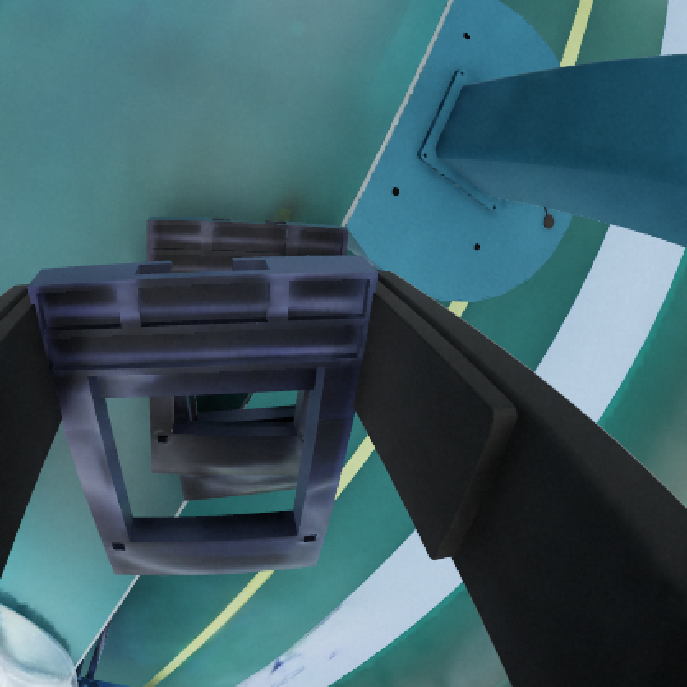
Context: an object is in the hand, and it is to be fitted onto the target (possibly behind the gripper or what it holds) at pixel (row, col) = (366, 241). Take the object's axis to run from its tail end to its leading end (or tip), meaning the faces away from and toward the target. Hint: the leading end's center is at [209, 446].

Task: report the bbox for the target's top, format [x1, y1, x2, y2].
[145, 218, 350, 475]
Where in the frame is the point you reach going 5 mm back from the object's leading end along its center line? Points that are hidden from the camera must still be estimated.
[210, 464]
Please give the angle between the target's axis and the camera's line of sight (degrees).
27 degrees
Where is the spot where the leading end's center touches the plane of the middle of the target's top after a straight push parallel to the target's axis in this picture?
[207, 365]
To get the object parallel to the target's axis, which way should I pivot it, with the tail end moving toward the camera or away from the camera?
toward
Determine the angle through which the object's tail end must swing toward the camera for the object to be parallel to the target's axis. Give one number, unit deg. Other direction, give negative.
7
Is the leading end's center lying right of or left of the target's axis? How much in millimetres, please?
left, 9.3 mm
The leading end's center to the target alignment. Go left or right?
right
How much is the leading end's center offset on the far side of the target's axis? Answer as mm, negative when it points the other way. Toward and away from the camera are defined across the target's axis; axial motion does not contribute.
-1.3
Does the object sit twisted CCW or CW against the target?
It sits twisted 4° CCW.
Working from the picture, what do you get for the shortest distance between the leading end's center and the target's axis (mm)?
9.4 mm
